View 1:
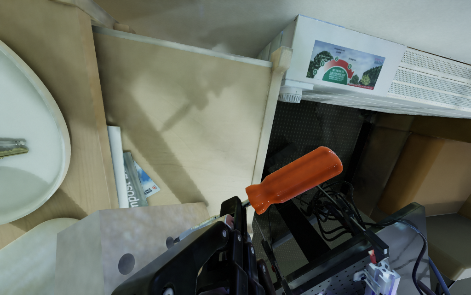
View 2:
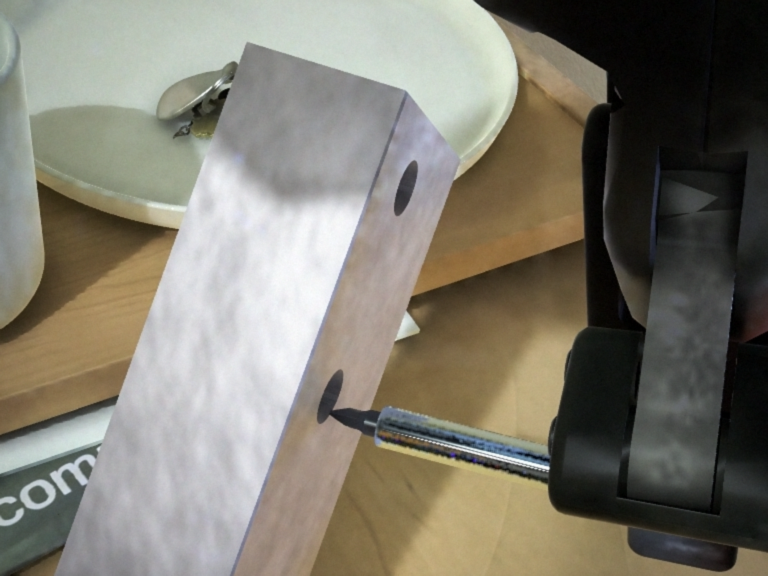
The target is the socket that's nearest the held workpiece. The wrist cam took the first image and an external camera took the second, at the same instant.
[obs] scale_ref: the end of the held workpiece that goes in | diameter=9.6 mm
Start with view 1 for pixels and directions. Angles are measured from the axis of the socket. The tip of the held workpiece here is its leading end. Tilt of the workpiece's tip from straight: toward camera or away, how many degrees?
Away, 8°
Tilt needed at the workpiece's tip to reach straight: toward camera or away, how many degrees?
Toward, 8°
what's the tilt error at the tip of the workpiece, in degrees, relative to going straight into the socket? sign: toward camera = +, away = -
-8°
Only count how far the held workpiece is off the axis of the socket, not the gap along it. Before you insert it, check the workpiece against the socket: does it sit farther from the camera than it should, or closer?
Farther
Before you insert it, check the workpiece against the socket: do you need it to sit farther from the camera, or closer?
Closer
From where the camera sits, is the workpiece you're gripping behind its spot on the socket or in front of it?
Behind
